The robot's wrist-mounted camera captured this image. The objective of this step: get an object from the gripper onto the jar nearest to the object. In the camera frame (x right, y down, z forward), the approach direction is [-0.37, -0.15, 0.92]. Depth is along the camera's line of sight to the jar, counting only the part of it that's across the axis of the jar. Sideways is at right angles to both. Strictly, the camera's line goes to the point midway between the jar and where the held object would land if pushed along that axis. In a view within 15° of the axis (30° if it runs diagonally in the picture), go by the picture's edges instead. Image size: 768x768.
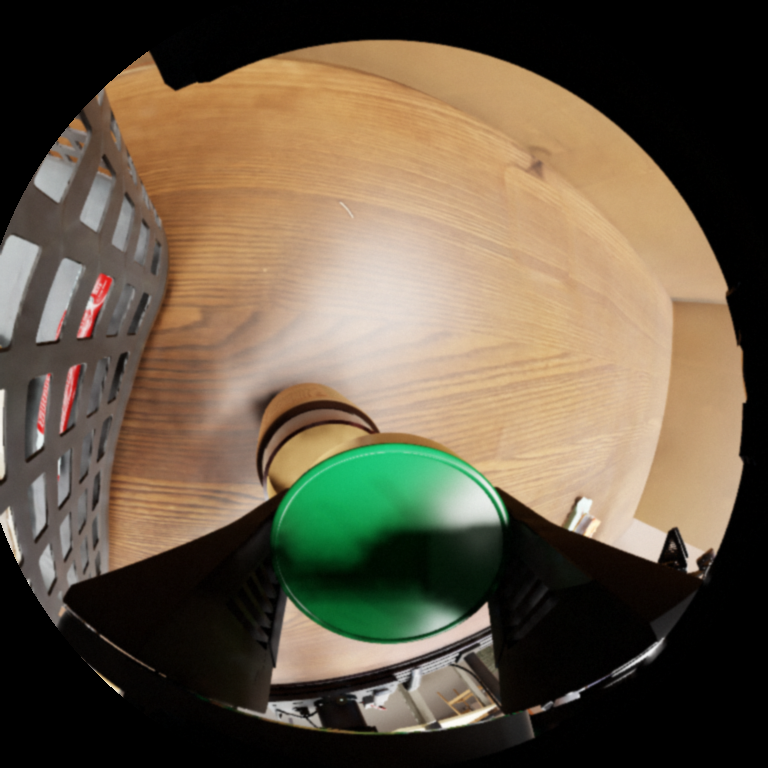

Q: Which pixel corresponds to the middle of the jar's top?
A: (332, 485)
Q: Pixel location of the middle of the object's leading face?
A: (390, 532)
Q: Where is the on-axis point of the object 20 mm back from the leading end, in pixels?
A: (392, 564)
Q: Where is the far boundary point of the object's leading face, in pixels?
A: (422, 602)
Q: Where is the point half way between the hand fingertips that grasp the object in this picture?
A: (389, 507)
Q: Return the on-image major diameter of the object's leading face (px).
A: 199 px
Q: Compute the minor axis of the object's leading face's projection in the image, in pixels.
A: 174 px
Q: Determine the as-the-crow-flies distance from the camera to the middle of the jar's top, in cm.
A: 12.3 cm
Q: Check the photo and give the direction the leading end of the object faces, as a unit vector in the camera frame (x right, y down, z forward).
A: [-0.01, 0.07, 1.00]
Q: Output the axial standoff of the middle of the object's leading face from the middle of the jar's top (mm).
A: 38 mm
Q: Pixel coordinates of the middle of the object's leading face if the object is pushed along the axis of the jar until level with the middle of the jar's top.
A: (356, 481)
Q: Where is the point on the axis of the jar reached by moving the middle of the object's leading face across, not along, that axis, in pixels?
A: (358, 540)
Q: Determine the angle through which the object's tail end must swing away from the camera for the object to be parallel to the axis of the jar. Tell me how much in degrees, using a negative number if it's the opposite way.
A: 20.7
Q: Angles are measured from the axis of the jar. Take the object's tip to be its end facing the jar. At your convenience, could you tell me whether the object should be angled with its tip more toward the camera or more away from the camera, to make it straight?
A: Toward
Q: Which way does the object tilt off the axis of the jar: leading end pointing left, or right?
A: Right
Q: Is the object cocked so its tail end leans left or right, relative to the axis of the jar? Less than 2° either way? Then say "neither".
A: Left
